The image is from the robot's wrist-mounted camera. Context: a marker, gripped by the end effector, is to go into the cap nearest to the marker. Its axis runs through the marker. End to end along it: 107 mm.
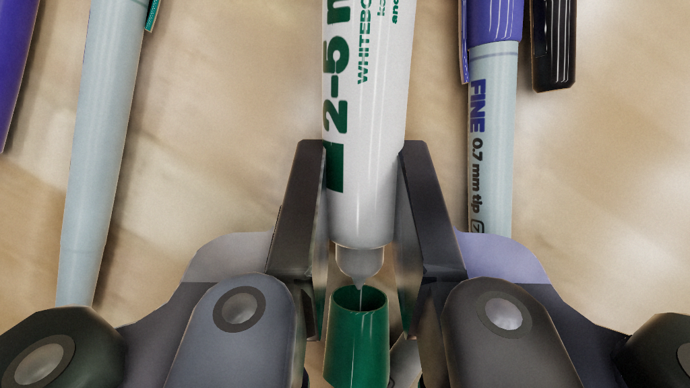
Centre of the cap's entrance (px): [359, 297]
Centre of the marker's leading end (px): [358, 288]
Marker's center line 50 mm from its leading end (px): [368, 81]
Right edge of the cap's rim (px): [386, 299]
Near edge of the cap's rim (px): [358, 311]
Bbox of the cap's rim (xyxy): [333, 284, 385, 311]
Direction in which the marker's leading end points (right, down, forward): [-0.03, 0.94, 0.33]
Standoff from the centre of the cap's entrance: 0.4 cm
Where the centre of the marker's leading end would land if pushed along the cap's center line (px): [358, 301]
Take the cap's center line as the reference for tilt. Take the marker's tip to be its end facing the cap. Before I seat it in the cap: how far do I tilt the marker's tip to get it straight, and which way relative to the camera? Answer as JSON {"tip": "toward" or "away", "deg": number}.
{"tip": "toward", "deg": 8}
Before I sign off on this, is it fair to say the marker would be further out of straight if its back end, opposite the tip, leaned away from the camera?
No
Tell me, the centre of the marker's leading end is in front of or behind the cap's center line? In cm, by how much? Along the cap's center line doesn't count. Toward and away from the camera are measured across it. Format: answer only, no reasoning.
In front, 0.2 cm
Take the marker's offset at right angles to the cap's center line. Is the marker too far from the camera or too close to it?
Too close to the camera, by 2 mm.
